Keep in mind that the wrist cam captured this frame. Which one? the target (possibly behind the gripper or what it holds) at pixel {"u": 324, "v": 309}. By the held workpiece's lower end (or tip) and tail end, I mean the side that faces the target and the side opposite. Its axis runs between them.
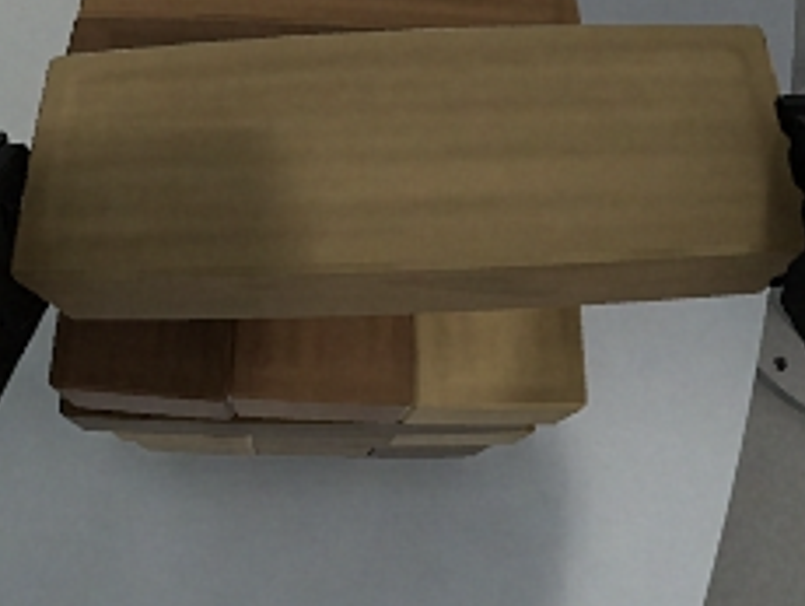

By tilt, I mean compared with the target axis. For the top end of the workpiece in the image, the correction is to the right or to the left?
right
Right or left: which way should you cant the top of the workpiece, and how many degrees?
Right, 9.7 degrees
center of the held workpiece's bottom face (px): (410, 203)
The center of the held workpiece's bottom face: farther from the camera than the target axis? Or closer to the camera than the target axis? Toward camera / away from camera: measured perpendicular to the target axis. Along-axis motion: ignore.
farther
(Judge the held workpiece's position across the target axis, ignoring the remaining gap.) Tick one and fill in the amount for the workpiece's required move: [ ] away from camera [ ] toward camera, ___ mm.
Toward camera, 4.3 mm
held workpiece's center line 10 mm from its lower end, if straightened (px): (428, 152)
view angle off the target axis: 18.0°
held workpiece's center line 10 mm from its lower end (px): (406, 155)
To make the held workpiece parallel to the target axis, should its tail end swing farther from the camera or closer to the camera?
farther
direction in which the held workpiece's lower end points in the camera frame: [0.04, 0.41, 0.91]
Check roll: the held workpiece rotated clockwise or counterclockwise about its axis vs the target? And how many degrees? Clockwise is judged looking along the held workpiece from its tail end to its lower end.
counterclockwise, 0.9°
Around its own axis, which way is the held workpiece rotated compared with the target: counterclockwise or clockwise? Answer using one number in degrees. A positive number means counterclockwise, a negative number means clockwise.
0.9
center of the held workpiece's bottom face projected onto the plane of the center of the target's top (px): (381, 289)
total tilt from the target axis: 10.6°
